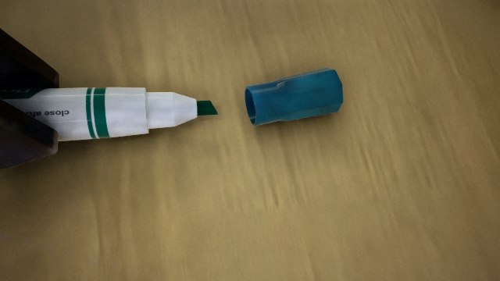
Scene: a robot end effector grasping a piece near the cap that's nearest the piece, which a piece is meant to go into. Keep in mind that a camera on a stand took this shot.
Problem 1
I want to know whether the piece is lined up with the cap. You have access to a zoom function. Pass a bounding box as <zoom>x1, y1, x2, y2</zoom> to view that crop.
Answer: <zoom>120, 20, 260, 160</zoom>
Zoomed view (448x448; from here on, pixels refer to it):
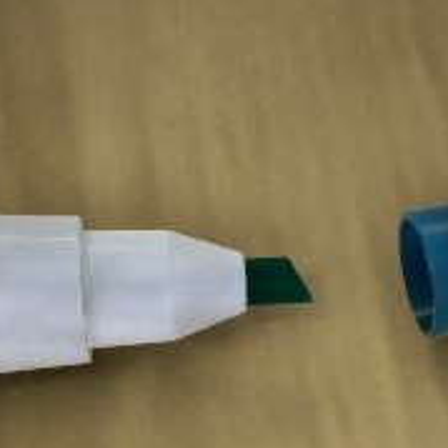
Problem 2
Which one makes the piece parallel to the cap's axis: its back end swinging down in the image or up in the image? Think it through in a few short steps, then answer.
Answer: Leading end at (312, 286)
30 mm back along its center line: (33, 300)
If it were straight, that would be at (39, 341)
The difference has a component of 41.8 px up in the image
At about 9.41 px/mm, that's 41.8 / 9.41 = 4.4 mm
Its back end leans asin(4.4 / 30) = 8° that way, so its leading end points down in the image
Final answer: Down
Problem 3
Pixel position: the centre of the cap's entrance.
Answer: (416, 275)
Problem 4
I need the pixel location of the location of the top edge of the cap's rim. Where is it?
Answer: (405, 218)
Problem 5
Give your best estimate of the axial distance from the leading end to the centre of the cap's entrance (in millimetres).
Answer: 11.7
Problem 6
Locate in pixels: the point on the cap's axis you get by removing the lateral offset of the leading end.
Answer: (315, 296)
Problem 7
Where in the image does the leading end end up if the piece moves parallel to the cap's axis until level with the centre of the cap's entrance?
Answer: (412, 266)
